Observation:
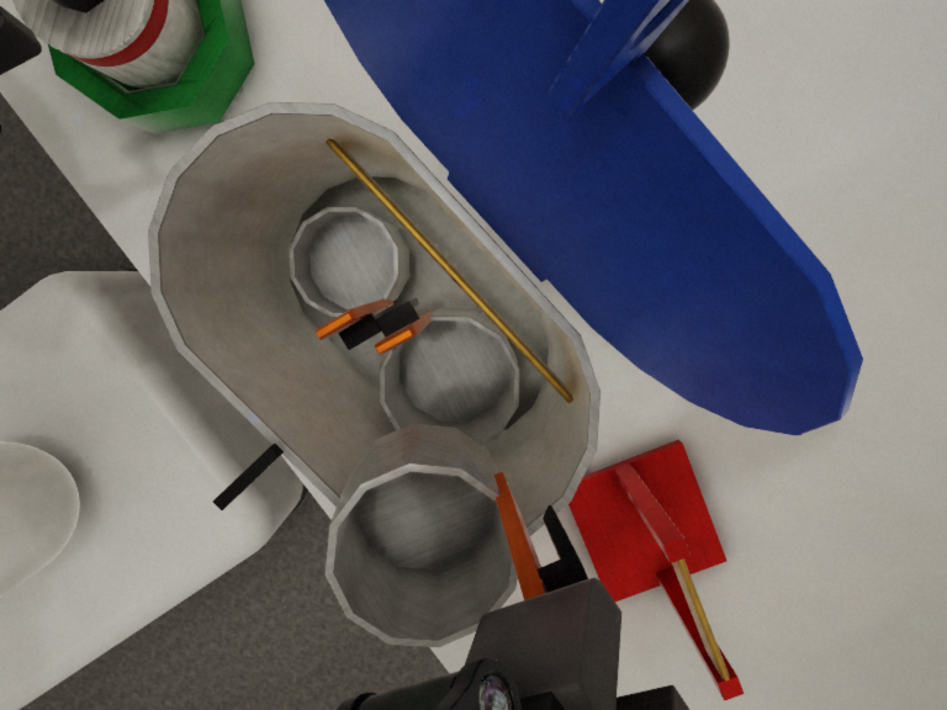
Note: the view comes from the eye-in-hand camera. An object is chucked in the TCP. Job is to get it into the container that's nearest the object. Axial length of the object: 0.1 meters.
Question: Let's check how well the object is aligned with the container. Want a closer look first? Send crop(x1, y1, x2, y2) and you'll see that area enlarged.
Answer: crop(210, 180, 740, 710)
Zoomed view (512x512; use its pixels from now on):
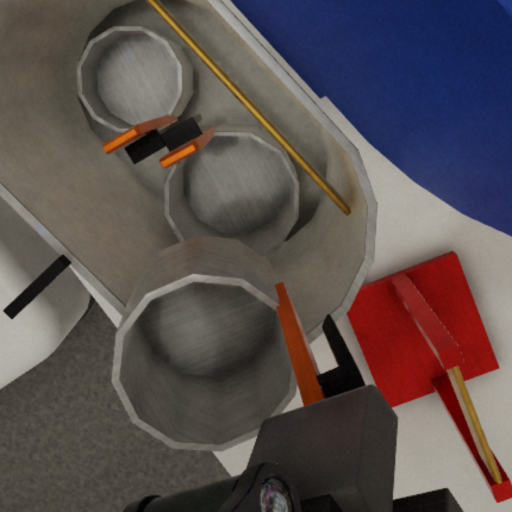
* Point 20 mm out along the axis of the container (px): (228, 209)
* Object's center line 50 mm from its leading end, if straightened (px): (186, 398)
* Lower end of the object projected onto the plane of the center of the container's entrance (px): (225, 244)
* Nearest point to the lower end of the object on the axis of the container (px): (217, 245)
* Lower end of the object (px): (208, 308)
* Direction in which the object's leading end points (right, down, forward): [-0.07, -0.14, 0.99]

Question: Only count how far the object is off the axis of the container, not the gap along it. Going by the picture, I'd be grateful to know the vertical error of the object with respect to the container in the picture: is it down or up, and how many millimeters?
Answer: Down, 20.2 mm
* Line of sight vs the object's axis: 22°

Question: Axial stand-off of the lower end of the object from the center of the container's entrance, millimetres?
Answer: Hard to tell from nearly end-on: about 66 to 91 mm. A side view would settle it.
